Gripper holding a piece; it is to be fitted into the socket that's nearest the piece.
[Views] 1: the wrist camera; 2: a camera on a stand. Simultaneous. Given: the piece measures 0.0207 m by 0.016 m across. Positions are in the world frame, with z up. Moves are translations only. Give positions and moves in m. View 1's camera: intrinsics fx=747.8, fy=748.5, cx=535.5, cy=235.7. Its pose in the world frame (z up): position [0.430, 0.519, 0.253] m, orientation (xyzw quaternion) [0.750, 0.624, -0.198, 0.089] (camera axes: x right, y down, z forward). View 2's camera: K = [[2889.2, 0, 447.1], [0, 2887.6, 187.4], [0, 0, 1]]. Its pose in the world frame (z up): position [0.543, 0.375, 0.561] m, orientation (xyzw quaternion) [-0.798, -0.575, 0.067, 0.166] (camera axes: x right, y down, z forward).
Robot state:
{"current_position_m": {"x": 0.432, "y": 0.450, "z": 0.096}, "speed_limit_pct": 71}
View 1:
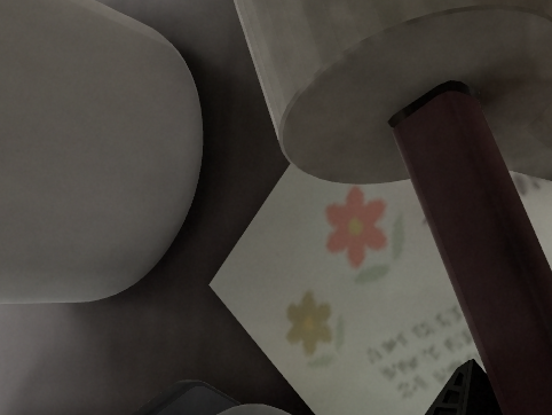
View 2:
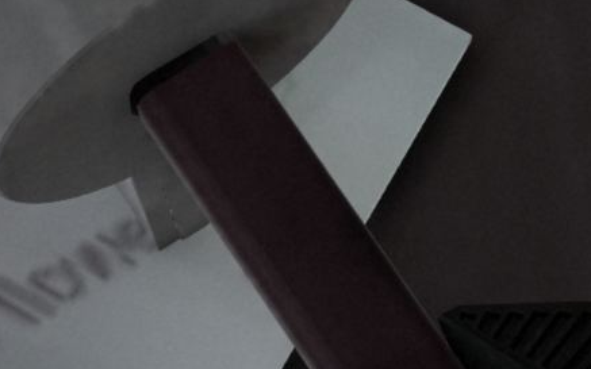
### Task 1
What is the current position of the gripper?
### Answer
{"x": 0.432, "y": 0.450, "z": 0.096}
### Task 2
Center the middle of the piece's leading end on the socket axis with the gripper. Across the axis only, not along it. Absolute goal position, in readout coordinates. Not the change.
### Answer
{"x": 0.432, "y": 0.450, "z": 0.095}
